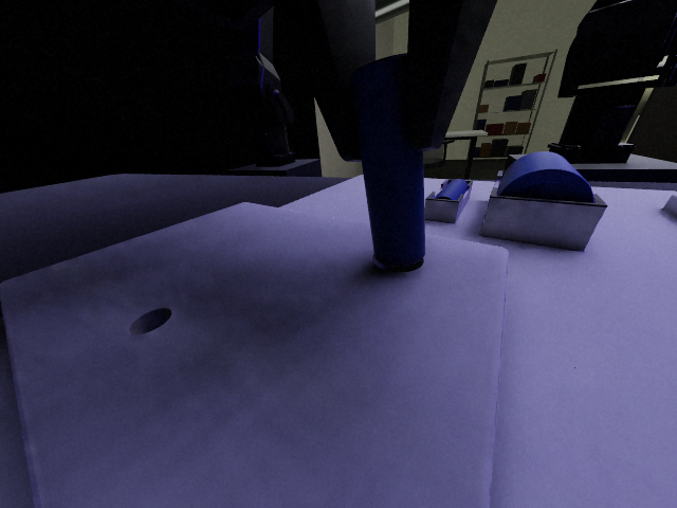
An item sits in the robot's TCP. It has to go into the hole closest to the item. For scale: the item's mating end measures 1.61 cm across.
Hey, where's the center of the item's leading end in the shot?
[399, 254]

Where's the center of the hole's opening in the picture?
[397, 258]

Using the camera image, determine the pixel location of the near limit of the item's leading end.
[398, 267]

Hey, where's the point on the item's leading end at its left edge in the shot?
[374, 255]

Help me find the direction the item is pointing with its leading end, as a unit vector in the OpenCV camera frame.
[0.19, 0.88, 0.44]

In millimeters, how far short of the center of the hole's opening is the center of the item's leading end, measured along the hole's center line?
2.6 mm

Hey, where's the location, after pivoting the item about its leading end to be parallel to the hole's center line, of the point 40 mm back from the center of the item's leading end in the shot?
[409, 110]

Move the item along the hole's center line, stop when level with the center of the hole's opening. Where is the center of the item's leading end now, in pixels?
[398, 261]

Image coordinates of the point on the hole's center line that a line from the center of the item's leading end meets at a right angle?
[397, 251]

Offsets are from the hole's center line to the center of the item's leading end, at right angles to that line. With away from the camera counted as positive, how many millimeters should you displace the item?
2.0 mm

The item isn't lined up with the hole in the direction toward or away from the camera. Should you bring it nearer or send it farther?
Farther

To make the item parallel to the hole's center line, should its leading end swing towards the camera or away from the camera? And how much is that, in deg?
Away, 1 degree

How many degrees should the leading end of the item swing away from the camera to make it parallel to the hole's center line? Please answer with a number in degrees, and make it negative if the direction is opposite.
1

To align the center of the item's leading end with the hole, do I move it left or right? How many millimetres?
Left, 0.6 mm

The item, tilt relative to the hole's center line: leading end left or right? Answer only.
Right
